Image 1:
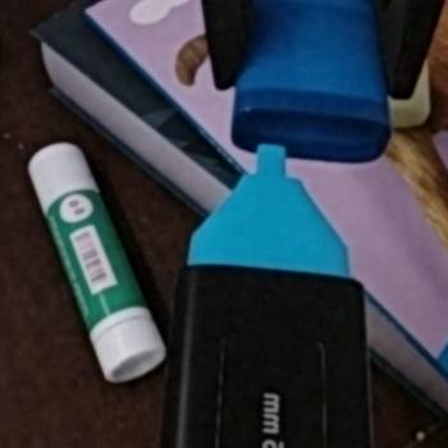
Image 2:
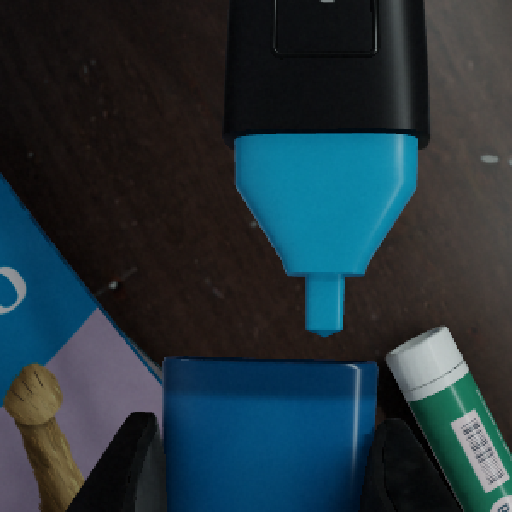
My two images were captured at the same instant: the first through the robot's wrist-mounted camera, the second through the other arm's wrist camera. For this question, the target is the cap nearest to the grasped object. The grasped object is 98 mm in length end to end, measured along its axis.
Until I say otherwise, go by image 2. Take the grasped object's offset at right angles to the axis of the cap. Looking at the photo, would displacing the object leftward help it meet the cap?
Yes
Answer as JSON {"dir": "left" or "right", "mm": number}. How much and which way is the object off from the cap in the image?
{"dir": "right", "mm": 6.6}
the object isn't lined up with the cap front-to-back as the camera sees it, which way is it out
forward, toward the camera
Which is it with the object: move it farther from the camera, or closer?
Move it farther from the camera, 1.4 mm.
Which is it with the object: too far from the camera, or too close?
Too close to the camera, 1.4 mm.
